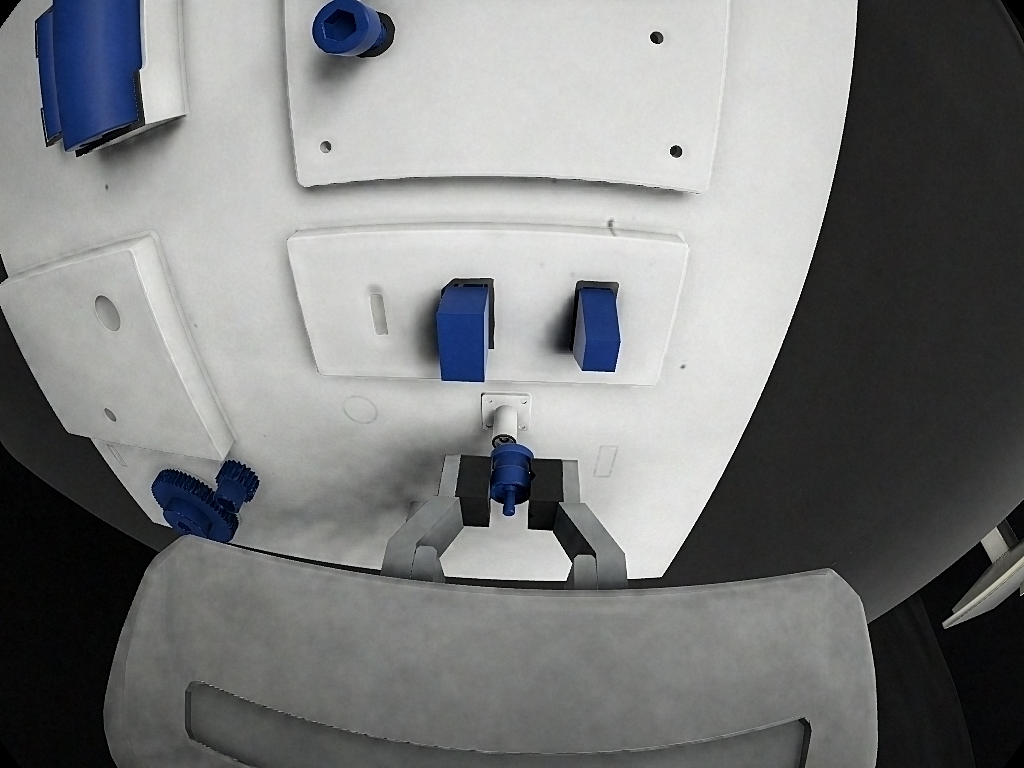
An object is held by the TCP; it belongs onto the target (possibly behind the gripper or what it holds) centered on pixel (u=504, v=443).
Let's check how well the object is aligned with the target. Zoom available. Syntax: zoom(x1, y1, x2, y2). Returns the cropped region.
zoom(440, 430, 560, 550)
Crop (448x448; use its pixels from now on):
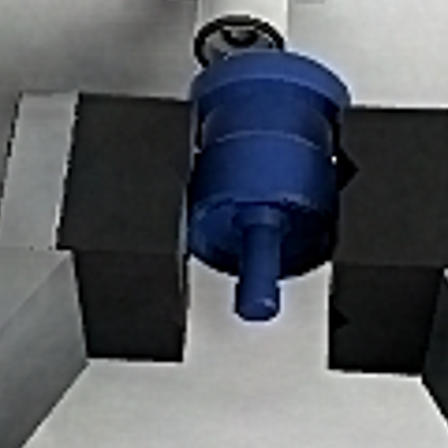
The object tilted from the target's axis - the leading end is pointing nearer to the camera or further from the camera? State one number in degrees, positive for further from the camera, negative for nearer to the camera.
-3
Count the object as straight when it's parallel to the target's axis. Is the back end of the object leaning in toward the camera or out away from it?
away
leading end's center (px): (269, 100)
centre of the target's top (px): (239, 52)
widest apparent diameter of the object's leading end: 165 px
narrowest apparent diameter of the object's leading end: 103 px
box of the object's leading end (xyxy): [186, 46, 351, 150]
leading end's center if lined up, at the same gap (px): (236, 100)
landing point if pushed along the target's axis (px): (270, 52)
